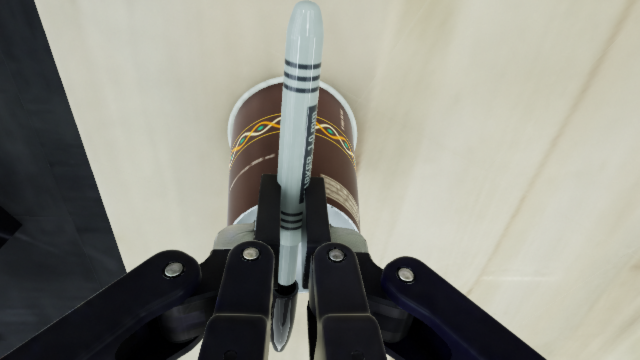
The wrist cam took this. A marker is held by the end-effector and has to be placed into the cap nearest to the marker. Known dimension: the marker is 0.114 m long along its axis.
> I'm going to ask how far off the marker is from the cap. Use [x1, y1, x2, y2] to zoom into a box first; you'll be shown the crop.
[230, 210, 330, 310]
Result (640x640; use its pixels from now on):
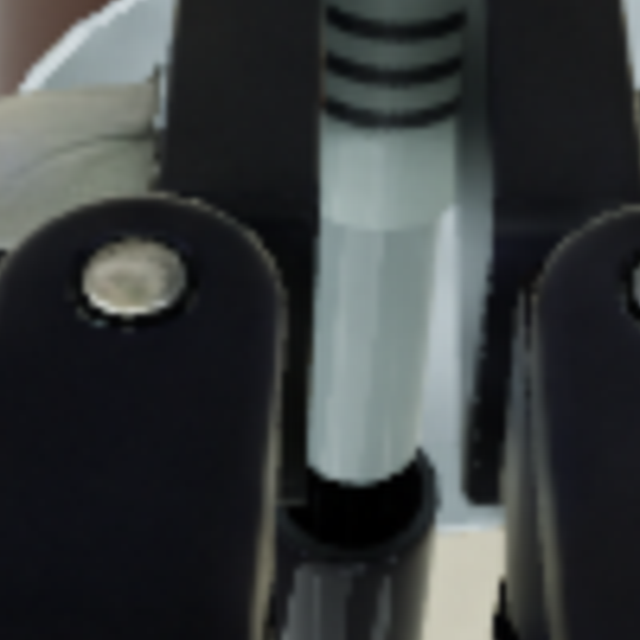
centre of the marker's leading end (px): (358, 431)
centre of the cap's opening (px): (352, 488)
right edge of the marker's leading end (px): (421, 436)
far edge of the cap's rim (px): (358, 430)
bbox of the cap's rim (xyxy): [280, 431, 423, 548]
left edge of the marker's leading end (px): (295, 427)
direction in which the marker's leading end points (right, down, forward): [-0.11, 0.82, 0.56]
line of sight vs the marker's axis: 39°
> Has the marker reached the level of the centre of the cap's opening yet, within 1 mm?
no
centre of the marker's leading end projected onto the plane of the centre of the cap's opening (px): (354, 466)
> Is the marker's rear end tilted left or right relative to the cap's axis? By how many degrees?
1° left
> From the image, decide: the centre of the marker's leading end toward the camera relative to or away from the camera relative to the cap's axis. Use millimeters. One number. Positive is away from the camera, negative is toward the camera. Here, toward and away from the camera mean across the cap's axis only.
+1.9
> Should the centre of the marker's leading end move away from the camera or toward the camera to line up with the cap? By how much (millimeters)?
1.9 mm toward
